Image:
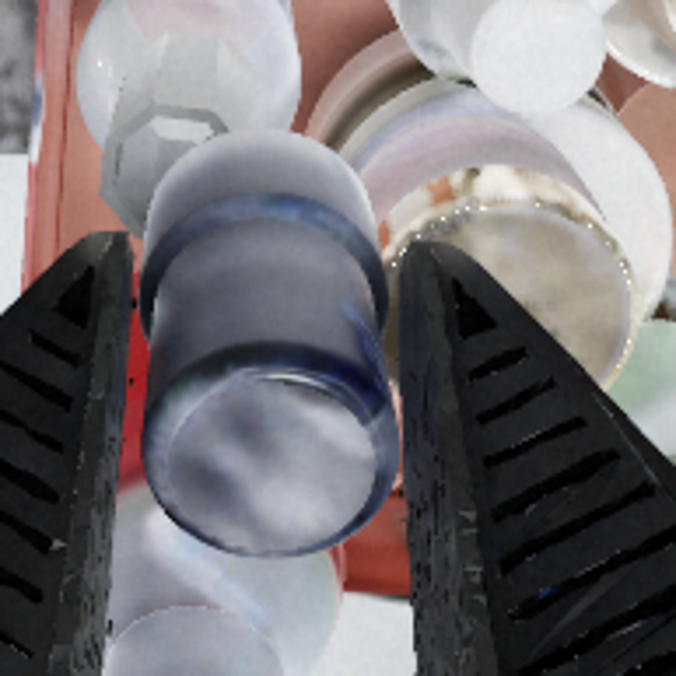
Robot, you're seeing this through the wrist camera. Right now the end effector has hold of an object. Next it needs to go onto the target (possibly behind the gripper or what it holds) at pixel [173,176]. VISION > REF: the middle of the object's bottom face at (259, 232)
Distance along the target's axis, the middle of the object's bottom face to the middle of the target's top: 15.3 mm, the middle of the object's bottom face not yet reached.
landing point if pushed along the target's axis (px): (257, 176)

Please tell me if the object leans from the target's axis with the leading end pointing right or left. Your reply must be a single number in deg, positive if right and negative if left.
-1
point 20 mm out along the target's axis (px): (162, 251)
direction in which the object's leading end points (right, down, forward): [0.05, -0.42, 0.91]

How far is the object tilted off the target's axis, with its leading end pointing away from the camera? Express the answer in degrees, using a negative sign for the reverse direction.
-5
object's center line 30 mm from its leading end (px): (268, 423)
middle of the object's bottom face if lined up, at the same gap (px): (165, 231)

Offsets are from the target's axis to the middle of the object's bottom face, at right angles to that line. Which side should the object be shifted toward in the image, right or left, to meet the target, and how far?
Left, 9 mm

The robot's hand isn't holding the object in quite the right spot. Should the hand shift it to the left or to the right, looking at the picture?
It should shift it to the left.
